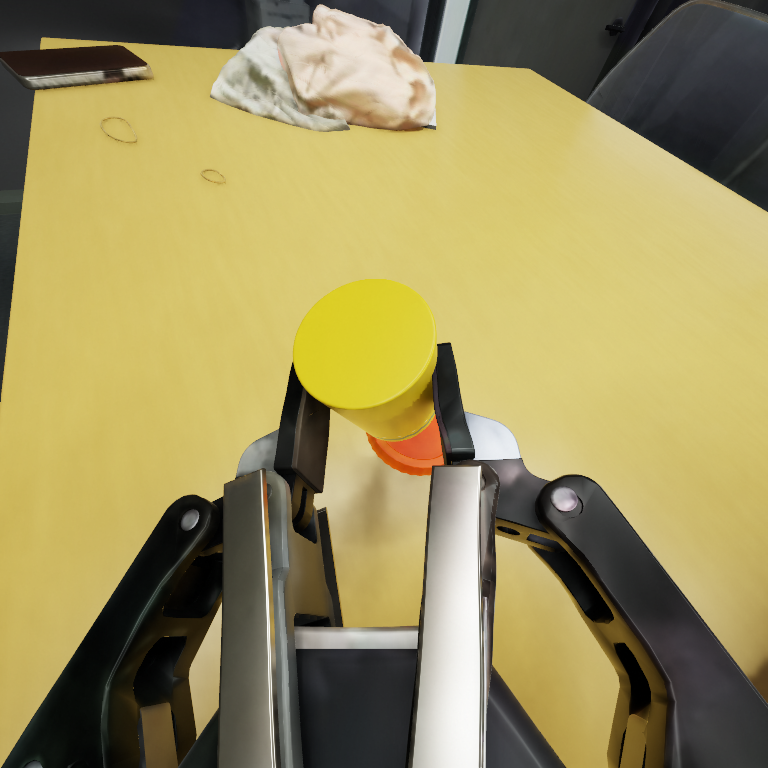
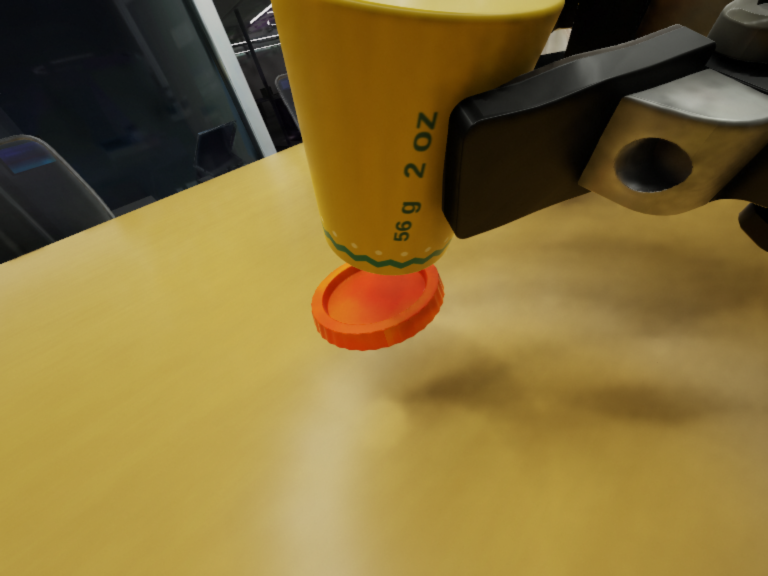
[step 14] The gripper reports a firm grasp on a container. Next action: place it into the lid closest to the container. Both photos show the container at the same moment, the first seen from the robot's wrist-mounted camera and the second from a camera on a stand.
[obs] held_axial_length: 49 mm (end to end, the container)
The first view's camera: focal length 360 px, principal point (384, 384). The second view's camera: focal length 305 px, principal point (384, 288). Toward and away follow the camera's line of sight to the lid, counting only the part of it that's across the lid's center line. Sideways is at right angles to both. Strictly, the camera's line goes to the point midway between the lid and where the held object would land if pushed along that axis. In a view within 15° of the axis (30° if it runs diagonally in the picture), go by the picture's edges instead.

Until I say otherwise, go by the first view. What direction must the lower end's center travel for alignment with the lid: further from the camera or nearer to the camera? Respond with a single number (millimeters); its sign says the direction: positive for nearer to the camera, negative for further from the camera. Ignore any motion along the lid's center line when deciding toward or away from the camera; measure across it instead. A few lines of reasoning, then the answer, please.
The first view: lower end at (395, 399), lid at (418, 420)
The second view: lower end at (387, 226), lid at (373, 285)
Let g be the gap along the axis, d the offset away from the first view's camera, and s the offset to the right in the first view
s ≈ -12.6 mm
In the first view it looks 3.7 mm out along the axis: 0.54 g + 0.84 d + 0.06 s = 3.7
In the second view it looks 14.1 mm out along the axis: 0.82 g + 0.16 d + 0.55 s = 14.1
Solving: g = 28.1 mm, d = -12.8 mm
Final answer: -12.8

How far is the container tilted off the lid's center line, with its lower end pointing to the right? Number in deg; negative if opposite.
16

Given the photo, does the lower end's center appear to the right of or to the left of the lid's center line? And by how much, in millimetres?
Left, 12.6 mm

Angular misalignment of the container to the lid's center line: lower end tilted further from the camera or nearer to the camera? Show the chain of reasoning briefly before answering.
Lower end at (395, 399)
30 mm back along its center line: (377, 367)
If it were straight, that would be at (411, 351)
The difference has a component of 22.0 px nearer to the camera
At about 2.32 px/mm, that's 22.0 / 2.32 = 9.5 mm
Its upper end leans asin(9.5 / 30) = 18° that way, so its lower end points further from the camera
Final answer: Further

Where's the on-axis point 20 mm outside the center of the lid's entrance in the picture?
(428, 398)

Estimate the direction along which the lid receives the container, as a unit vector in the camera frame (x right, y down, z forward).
[-0.15, 0.57, 0.81]

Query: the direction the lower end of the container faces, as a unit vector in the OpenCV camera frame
[0.23, 0.39, 0.89]

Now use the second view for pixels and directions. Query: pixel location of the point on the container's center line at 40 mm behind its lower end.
(407, 47)

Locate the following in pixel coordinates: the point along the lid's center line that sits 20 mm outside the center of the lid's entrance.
(357, 238)

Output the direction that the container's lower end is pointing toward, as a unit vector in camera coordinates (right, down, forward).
[-0.07, 0.58, 0.81]

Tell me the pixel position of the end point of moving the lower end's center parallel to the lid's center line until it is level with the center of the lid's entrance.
(407, 303)

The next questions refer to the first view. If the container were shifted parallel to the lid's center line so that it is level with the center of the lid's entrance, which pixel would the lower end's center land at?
(384, 432)

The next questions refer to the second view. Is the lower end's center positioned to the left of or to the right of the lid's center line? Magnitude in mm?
Right, 9.5 mm

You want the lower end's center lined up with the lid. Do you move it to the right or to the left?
Left
